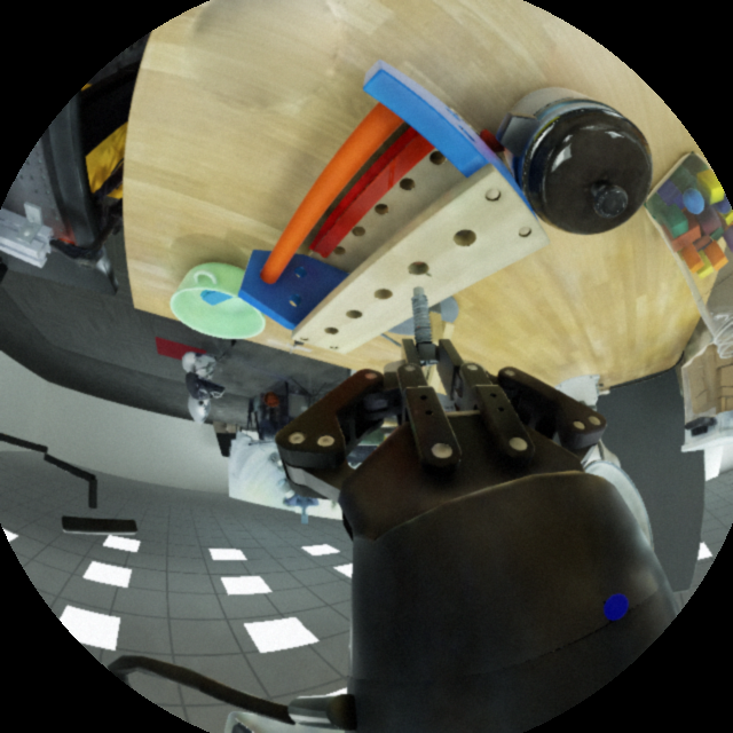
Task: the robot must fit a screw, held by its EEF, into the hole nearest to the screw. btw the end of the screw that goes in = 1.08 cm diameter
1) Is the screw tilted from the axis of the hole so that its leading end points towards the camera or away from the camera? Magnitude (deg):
9° towards
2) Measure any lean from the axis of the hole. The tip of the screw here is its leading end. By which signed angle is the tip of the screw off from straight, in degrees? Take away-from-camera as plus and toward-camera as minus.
-9°
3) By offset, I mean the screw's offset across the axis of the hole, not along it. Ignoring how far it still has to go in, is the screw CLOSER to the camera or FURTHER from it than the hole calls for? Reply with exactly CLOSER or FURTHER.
FURTHER
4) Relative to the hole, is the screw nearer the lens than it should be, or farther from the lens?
Farther
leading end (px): (418, 288)
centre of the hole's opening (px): (418, 268)
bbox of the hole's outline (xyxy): [408, 261, 428, 275]
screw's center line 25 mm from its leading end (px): (422, 323)
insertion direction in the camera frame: [0.03, -0.94, 0.34]
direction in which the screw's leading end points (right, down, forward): [-0.03, -0.98, 0.20]
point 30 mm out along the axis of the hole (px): (421, 305)
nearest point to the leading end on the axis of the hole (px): (420, 284)
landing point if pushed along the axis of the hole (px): (416, 272)
